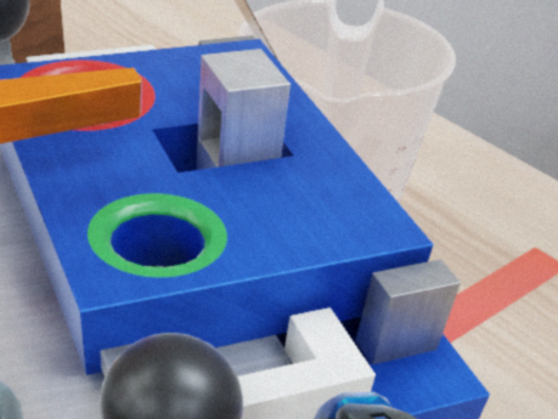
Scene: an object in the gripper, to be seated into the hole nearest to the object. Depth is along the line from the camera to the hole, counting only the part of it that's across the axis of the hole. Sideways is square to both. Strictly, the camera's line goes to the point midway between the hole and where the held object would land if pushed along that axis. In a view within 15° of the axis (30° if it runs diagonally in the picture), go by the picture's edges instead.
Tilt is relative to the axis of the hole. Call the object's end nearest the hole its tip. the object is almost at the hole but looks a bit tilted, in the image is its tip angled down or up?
its tip is angled up.

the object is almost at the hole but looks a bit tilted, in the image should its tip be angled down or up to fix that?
its tip should be angled down.

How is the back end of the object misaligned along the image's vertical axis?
Tilted down

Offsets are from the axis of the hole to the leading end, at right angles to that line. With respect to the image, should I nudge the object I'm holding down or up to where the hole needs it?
down

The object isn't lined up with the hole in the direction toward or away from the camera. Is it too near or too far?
Too near

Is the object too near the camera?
Yes

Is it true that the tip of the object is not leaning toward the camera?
Yes

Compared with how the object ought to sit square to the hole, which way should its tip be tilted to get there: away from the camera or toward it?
Toward it

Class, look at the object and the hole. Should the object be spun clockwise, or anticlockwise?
anticlockwise

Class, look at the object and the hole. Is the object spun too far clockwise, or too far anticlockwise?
clockwise
